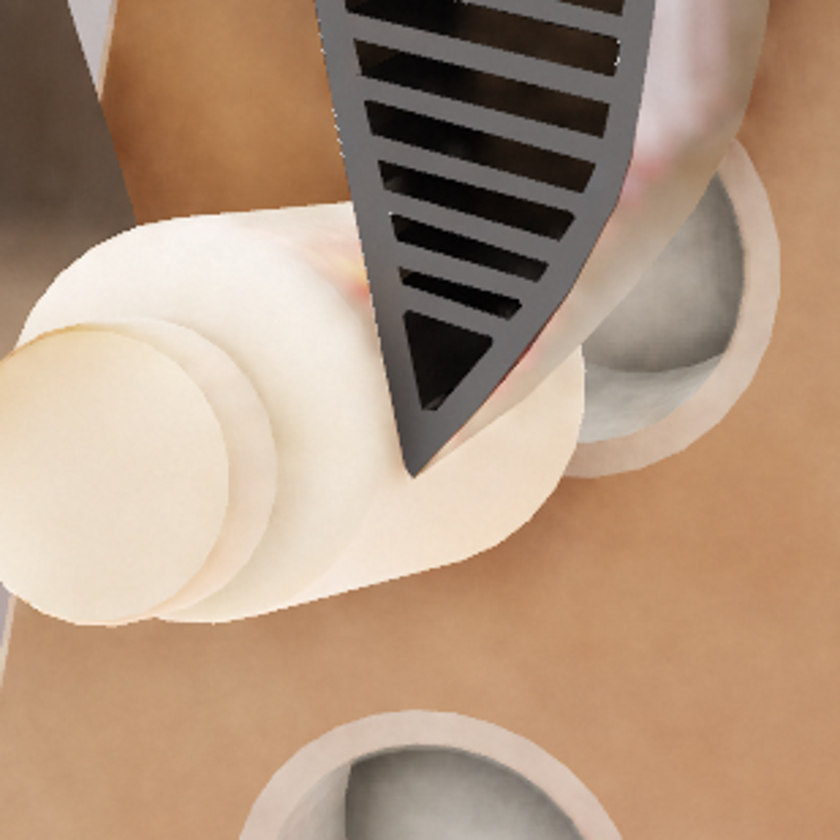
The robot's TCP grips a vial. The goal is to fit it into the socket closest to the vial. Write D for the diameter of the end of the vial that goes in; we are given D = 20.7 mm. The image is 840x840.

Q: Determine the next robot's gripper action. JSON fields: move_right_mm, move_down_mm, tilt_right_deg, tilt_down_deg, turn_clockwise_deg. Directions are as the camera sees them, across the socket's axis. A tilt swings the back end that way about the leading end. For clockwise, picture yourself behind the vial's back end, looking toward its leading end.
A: {"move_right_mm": 4.4, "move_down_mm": -3.6, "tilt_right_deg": 2, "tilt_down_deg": 11, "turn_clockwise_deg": 0}

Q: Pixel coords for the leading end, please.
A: (418, 381)

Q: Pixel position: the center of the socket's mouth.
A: (563, 260)

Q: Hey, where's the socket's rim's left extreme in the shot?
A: (381, 250)

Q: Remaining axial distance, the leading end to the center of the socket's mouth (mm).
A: 14.8 mm

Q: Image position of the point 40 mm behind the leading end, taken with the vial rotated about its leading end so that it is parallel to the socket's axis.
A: (191, 582)

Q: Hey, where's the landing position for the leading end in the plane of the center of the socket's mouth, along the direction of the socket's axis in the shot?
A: (490, 316)
